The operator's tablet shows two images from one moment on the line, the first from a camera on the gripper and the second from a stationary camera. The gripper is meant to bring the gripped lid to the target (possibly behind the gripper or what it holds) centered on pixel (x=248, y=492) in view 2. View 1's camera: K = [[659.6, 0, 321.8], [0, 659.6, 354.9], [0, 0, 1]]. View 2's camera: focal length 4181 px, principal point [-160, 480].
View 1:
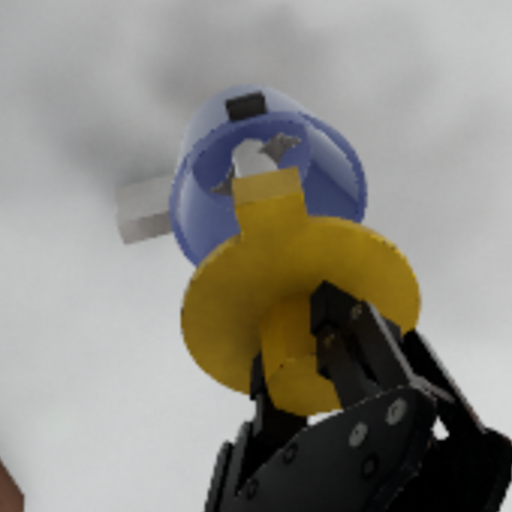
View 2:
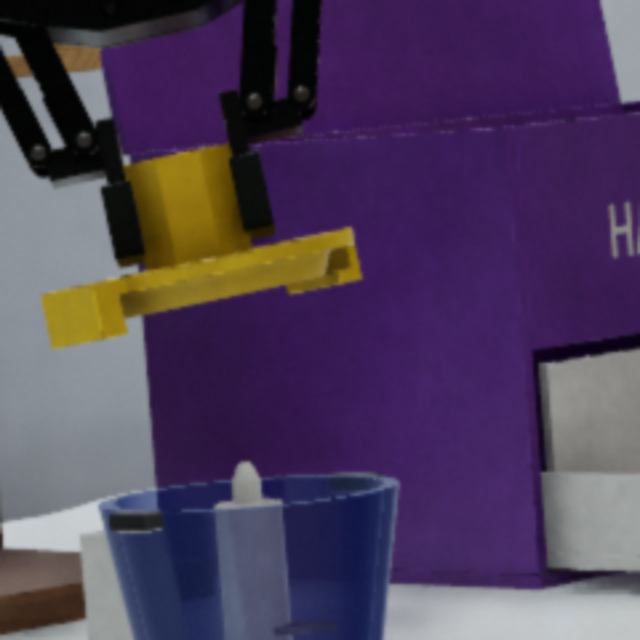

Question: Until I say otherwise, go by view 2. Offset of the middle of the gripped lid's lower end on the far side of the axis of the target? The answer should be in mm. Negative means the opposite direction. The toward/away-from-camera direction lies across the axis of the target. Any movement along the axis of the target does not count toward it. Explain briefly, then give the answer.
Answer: View 2: leading end at [210, 313], target at [248, 492]
View 1: leading end at [298, 295], target at [272, 210]
Let g be the gap along the axis, d the offset away from view 2's camera, and s the offset to the right in view 2
s ≈ -5.3 mm
In view 2 it looks 40.5 mm out along the axis: 1.0 g + 0.1 d = 40.5
In view 1 it looks 26.2 mm out along the axis: 0.51 g - 0.68 d - 0.53 s = 26.2
Solving: g = 40.9 mm, d = -3.7 mm
=> -3.7
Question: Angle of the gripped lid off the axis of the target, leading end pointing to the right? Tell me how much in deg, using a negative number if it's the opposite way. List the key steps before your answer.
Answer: Leading end at [210, 313]
30 mm back along its center line: [183, 182]
If it were straight, that would be at [200, 179]
The difference has a component of 17.0 px to the left
At about 4.5 px/mm, that's 17.0 / 4.5 = 3.8 mm
Its rear end leans asin(3.8 / 30) = 7° that way, so its leading end points to the right
=> 7
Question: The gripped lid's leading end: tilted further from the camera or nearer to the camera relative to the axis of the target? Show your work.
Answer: If it were straight, the gripped lid would be seen about 87° from end-on
It's seen about 89° from end-on
Its rear end leans 89 - 87 = 2° further from the camera, so its leading end points nearer to the camera
=> nearer
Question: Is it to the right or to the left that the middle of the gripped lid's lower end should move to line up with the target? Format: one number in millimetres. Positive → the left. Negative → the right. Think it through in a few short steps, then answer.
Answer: Leading end at [210, 313], target at [248, 492]
Gap along the axis ≈ 41.1 mm
Pushed straight on, it lands at [225, 496]
Its miss has a component of 23.5 px to the left
Scale that way ≈ 4.47 px/mm
Offset = 23.5 / 4.47 = 5.3 mm
=> -5.3
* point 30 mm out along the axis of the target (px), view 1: [290, 257]
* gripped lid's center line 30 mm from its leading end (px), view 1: [311, 369]
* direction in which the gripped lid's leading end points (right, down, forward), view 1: [-0.14, -0.72, 0.68]
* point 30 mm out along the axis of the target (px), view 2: [238, 359]
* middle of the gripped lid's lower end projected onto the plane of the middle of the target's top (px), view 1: [272, 226]
